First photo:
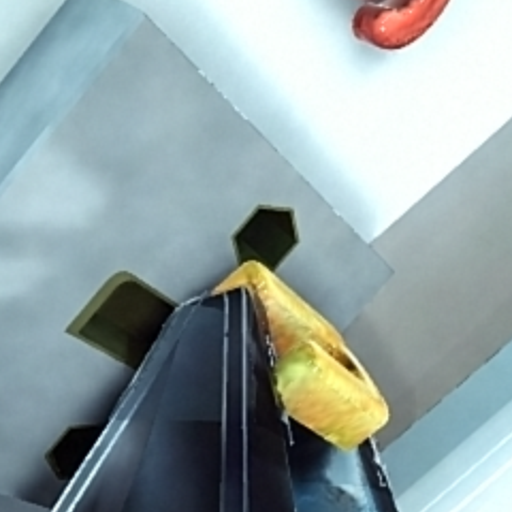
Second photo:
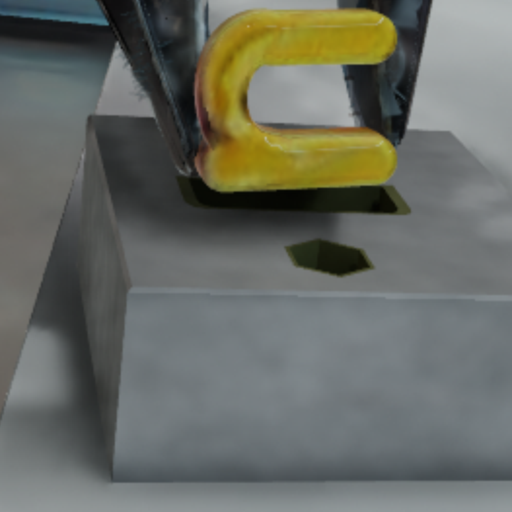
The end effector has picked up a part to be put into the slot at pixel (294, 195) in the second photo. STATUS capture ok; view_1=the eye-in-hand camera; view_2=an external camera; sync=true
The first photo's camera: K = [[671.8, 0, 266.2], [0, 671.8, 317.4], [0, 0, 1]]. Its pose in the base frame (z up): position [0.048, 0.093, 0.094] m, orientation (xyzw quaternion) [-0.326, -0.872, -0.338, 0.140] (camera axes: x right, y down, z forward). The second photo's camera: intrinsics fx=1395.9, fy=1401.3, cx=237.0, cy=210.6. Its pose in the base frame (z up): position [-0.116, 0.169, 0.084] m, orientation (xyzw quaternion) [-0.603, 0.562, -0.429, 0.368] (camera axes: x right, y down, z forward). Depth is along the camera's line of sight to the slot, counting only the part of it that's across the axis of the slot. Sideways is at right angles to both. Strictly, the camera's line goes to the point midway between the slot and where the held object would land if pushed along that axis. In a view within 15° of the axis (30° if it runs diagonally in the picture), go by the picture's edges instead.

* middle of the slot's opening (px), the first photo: (173, 347)
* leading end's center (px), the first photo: (275, 307)
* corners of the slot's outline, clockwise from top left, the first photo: (125, 275), (254, 358), (211, 406), (76, 334)
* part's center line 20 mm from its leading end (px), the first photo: (345, 413)
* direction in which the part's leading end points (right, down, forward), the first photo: [-0.41, -0.64, 0.65]
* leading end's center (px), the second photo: (295, 186)
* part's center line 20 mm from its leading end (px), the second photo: (296, 21)
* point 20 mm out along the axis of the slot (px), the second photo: (312, 50)
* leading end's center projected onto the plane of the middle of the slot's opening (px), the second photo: (289, 236)
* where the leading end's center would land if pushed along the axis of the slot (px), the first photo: (253, 284)
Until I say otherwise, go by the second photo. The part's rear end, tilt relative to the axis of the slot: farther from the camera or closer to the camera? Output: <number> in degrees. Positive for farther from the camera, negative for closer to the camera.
7
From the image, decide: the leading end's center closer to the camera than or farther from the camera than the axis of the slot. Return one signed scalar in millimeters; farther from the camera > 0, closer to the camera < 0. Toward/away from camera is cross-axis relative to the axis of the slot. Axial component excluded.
-14.7
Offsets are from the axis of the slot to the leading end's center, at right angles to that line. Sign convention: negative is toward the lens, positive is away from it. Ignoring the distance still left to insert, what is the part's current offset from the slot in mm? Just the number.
-14.7
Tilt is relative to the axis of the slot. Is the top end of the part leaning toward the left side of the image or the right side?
Left side
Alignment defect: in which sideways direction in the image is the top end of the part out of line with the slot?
Left
